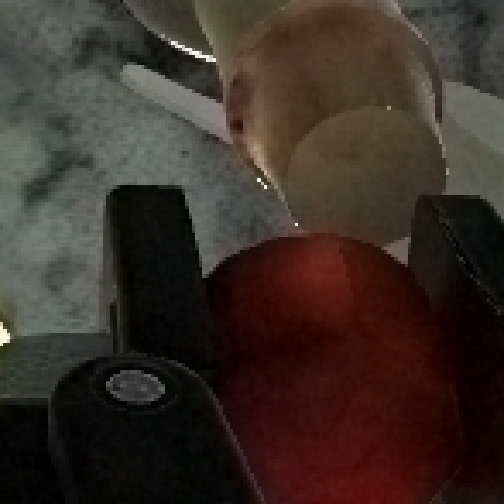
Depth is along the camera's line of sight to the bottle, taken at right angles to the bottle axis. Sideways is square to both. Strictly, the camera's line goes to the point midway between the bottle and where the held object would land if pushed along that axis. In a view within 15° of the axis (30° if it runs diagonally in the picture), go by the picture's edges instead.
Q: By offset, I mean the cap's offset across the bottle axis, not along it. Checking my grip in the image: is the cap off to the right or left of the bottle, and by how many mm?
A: Left, 11.2 mm

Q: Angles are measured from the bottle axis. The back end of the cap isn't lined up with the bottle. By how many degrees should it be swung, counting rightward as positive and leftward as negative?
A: +3°

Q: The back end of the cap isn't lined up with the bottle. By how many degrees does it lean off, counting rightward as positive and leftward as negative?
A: -3°

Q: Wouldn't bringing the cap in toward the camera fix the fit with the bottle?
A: No

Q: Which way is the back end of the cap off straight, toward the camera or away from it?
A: Away from the camera, by 6°.
